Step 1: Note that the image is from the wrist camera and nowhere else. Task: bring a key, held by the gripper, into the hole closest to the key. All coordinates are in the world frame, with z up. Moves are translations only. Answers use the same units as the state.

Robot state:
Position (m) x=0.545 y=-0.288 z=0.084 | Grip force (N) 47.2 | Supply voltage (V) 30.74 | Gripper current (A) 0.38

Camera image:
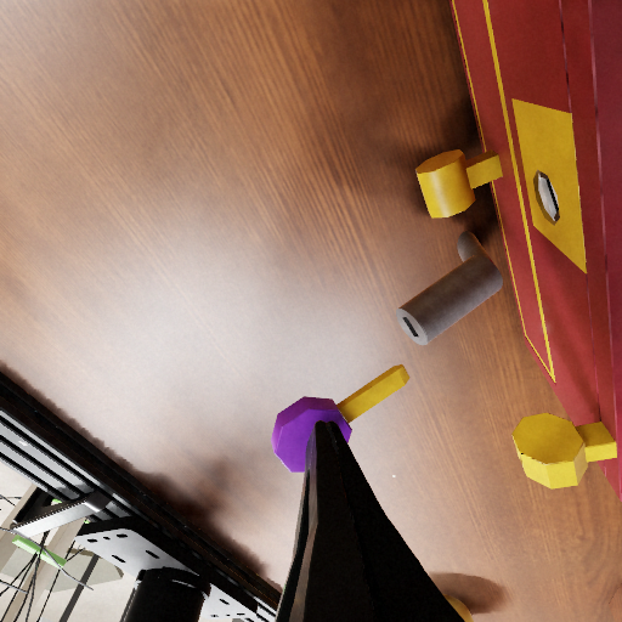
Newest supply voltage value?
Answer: 30.74 V

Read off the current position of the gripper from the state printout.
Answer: x=0.545 y=-0.288 z=0.084
